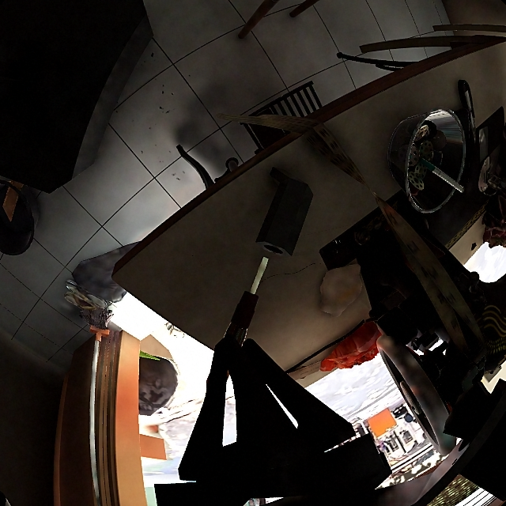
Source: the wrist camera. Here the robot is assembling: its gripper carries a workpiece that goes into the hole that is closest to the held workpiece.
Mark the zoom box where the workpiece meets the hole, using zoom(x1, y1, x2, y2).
zoom(220, 220, 330, 330)
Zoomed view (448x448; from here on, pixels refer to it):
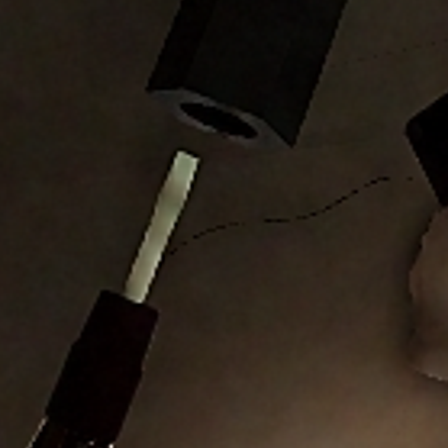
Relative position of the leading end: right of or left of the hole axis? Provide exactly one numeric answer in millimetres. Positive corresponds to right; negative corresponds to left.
-2
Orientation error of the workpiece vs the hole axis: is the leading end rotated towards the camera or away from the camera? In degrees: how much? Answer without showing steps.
Towards, 4 degrees
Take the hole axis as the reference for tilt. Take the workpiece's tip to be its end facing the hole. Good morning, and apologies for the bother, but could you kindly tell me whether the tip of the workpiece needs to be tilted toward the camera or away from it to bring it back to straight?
Away
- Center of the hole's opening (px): [218, 120]
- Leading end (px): [188, 155]
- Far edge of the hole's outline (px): [214, 128]
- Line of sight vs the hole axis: 77 degrees
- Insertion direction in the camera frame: [0.37, -0.91, 0.19]
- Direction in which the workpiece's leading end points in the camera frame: [0.37, -0.92, 0.12]
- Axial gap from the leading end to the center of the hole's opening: 7 mm
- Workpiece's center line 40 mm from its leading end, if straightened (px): [82, 417]
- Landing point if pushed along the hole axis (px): [206, 112]
